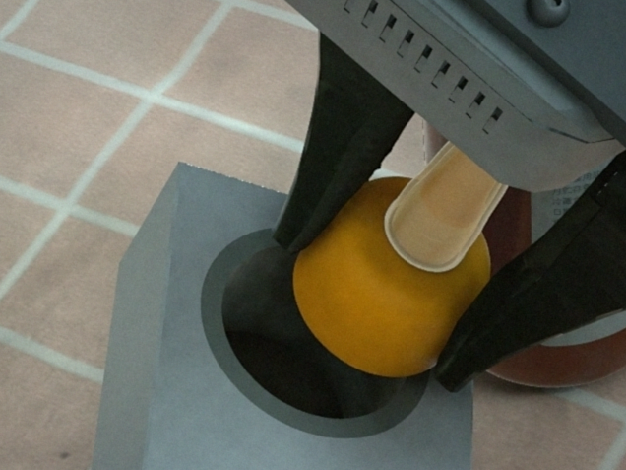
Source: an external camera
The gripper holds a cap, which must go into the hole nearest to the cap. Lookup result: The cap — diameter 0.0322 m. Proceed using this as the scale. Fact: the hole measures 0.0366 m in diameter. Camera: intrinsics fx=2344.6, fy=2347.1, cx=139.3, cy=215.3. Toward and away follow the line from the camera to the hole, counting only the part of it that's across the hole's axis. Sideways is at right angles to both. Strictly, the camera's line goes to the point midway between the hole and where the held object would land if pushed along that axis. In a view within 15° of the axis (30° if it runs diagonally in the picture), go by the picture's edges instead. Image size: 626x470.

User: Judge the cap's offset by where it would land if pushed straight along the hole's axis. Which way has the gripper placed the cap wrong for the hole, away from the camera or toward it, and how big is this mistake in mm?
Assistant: Away from the camera, 13 mm.

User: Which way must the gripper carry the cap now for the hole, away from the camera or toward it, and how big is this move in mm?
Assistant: Toward the camera, 13 mm.

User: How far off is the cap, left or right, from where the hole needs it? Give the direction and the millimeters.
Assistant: 5 mm right

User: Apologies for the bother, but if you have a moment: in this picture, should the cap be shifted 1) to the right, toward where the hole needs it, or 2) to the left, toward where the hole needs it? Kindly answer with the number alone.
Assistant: 2
